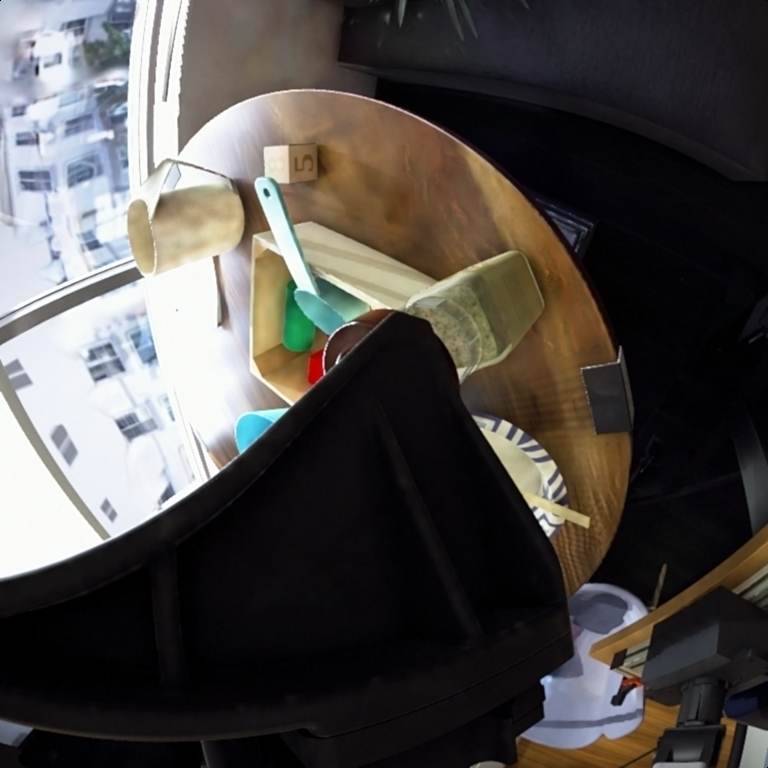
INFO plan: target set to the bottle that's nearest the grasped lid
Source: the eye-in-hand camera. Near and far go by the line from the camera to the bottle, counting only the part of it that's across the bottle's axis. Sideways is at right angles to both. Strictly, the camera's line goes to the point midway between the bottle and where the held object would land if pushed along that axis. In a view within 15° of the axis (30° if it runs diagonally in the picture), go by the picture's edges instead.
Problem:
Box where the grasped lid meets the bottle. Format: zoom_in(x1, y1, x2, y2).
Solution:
zoom_in(240, 150, 550, 460)
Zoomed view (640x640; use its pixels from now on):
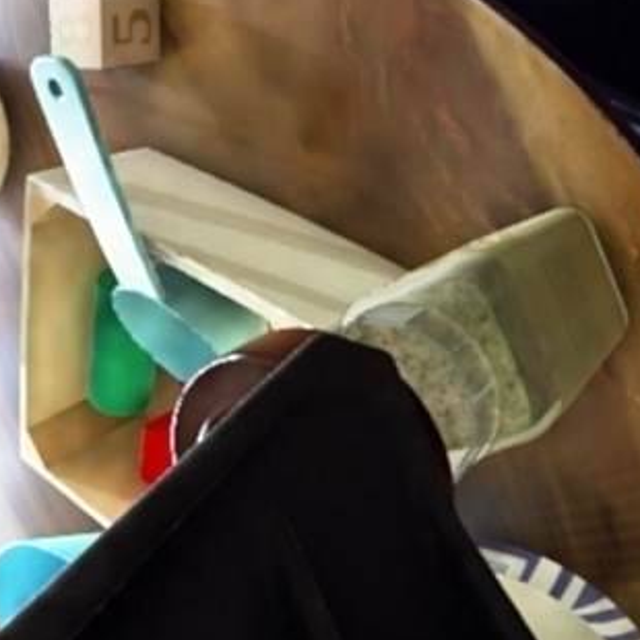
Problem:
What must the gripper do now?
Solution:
Move the grasped lid 10 mm farther from the camera. Then push it straight on.
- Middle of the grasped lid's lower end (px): (325, 462)
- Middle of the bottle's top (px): (388, 410)
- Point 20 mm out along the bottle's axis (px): (334, 452)
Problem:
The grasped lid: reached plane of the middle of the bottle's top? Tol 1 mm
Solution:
No
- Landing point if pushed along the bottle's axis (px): (422, 387)
